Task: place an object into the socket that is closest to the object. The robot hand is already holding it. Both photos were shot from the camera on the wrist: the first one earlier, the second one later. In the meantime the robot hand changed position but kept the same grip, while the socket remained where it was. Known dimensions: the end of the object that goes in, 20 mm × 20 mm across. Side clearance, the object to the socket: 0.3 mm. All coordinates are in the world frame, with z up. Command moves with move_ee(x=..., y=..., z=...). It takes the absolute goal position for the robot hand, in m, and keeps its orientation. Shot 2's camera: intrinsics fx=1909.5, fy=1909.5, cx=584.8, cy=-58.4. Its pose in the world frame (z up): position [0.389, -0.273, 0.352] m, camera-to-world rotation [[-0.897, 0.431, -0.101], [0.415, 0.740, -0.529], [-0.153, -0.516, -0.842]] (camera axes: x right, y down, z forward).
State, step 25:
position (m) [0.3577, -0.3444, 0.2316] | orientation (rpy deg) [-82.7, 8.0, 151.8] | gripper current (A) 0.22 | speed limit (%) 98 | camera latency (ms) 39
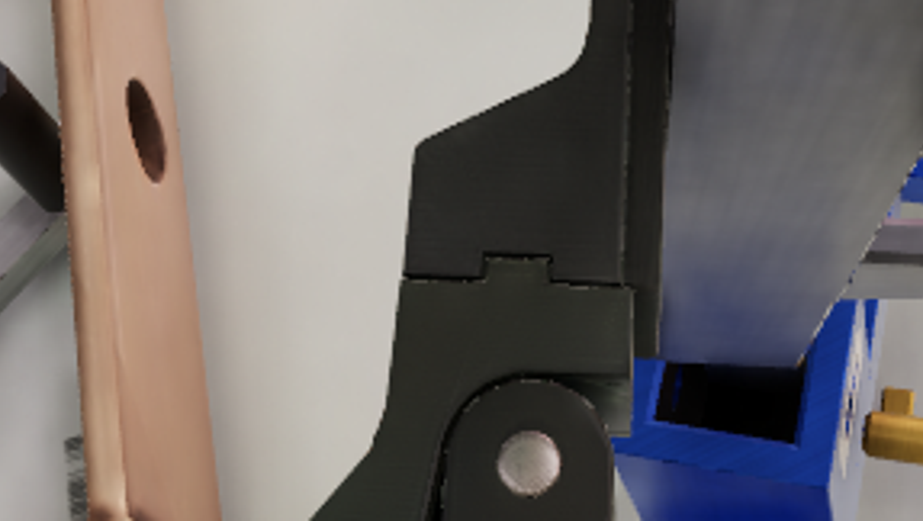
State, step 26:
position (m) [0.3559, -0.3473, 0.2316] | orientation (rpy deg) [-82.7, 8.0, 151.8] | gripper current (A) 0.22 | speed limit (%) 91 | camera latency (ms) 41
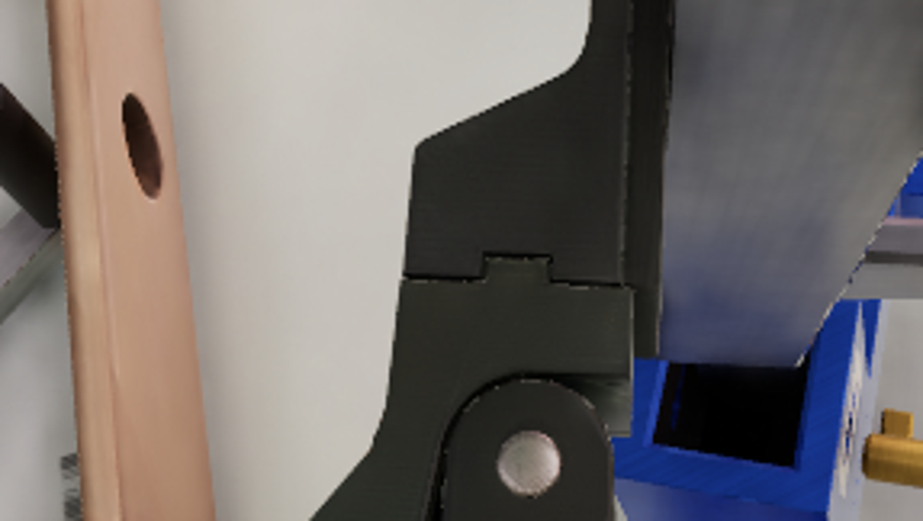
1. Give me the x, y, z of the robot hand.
[0.3559, -0.3473, 0.2316]
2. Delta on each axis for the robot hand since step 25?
[-0.0018, -0.0029, 0.0000]
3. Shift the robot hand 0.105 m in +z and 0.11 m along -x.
move_ee(x=0.2459, y=-0.3473, z=0.3366)
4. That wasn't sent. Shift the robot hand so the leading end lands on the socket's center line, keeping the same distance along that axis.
move_ee(x=0.3596, y=-0.3426, z=0.2316)
